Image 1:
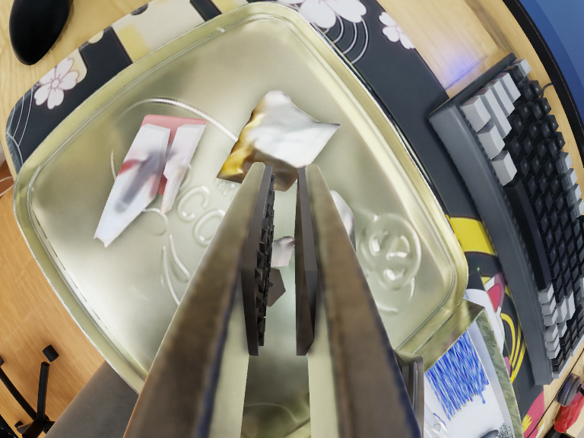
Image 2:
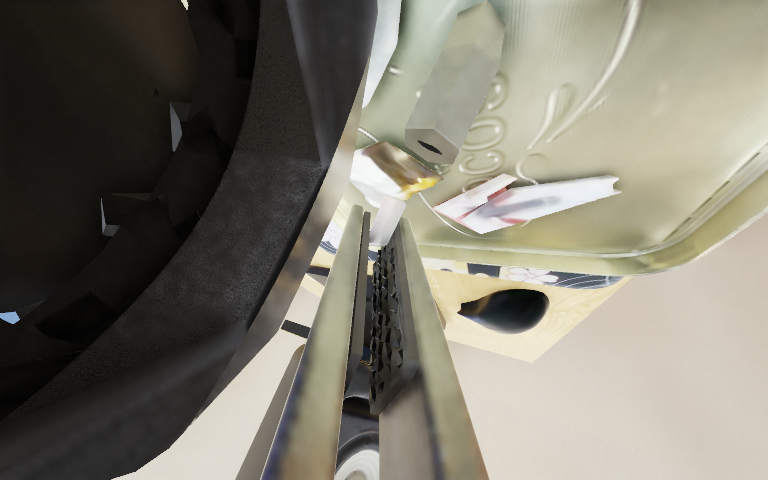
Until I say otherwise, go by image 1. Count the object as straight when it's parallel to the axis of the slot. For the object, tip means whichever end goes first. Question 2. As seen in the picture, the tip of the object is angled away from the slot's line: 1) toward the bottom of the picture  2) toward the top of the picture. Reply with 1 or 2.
1
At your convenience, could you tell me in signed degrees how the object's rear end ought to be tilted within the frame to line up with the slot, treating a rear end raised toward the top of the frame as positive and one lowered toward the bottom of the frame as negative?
-13°
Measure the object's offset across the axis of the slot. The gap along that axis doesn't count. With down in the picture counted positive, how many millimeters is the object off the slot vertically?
-3.5 mm
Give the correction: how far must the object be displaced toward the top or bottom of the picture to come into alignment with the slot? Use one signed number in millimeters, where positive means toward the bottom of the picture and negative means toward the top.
+3.5 mm
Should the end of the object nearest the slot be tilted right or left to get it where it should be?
left
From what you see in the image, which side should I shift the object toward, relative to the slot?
The left
